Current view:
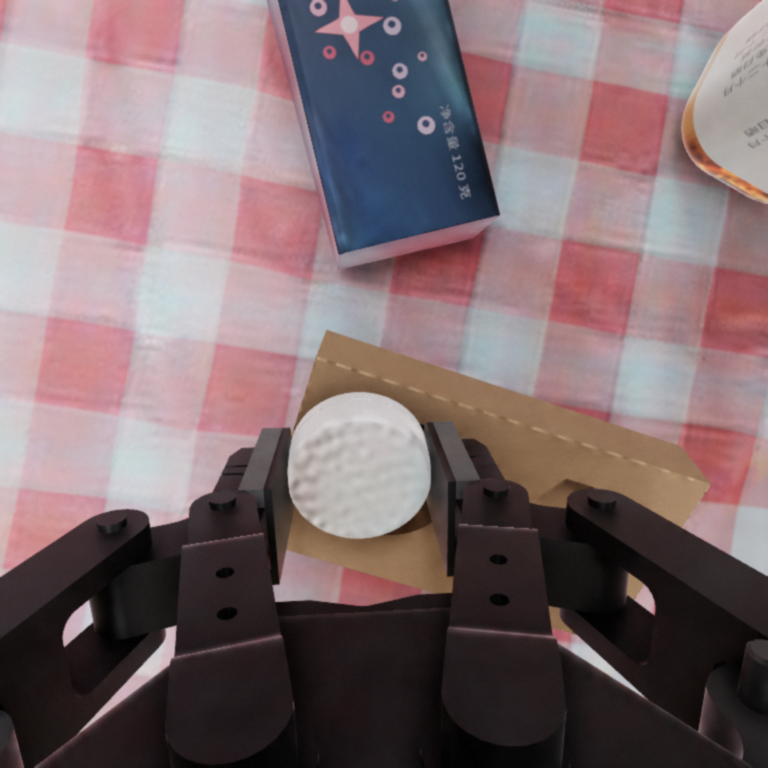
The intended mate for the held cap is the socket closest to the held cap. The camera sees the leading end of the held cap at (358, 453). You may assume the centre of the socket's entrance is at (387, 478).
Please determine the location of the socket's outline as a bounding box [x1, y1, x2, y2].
[318, 416, 457, 534]
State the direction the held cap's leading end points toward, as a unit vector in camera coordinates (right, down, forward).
[-0.06, -0.41, 0.91]
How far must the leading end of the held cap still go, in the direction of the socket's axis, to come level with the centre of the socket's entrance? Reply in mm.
5.3 mm
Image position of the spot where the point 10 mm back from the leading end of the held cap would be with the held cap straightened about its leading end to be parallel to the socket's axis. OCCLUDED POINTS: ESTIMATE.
(355, 474)
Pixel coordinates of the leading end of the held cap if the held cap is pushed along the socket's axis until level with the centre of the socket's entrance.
(360, 443)
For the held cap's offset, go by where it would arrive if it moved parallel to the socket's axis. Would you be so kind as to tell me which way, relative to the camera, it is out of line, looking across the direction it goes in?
Toward the camera
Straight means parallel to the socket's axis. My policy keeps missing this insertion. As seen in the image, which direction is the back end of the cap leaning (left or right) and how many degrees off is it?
Right, 6 degrees
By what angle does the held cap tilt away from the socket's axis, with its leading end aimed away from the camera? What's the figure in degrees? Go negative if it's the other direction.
1
